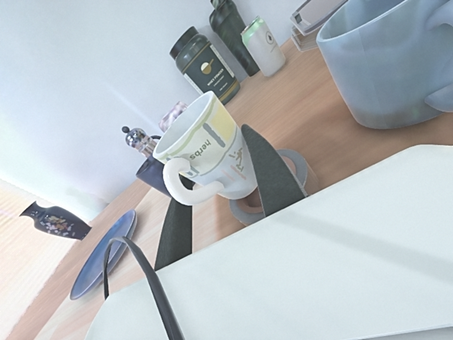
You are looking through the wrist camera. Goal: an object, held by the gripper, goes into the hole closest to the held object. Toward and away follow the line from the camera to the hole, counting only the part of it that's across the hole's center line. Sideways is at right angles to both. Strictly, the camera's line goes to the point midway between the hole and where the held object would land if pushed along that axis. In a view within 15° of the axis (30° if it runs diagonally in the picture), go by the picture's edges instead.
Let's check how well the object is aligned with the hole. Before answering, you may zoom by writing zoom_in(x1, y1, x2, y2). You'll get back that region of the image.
zoom_in(170, 30, 370, 230)
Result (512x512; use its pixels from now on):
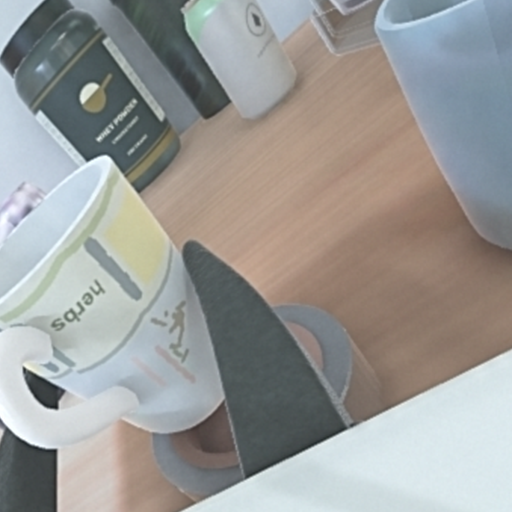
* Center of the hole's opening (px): [237, 388]
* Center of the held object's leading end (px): [189, 384]
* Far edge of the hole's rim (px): [207, 361]
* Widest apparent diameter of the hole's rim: 148 px
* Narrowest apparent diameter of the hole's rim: 94 px
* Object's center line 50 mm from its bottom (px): [109, 311]
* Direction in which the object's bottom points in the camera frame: [0.64, 0.57, 0.51]
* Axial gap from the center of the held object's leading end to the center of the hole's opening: 4.4 mm
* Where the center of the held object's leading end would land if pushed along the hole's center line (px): [195, 390]
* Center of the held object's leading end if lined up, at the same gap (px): [230, 382]

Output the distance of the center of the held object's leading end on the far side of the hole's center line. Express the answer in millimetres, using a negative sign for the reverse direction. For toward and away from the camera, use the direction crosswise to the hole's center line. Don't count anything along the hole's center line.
19.2

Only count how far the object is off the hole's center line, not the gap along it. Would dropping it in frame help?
No

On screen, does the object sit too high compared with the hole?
No

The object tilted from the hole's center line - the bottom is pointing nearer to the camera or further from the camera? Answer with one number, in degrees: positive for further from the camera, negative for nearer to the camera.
4
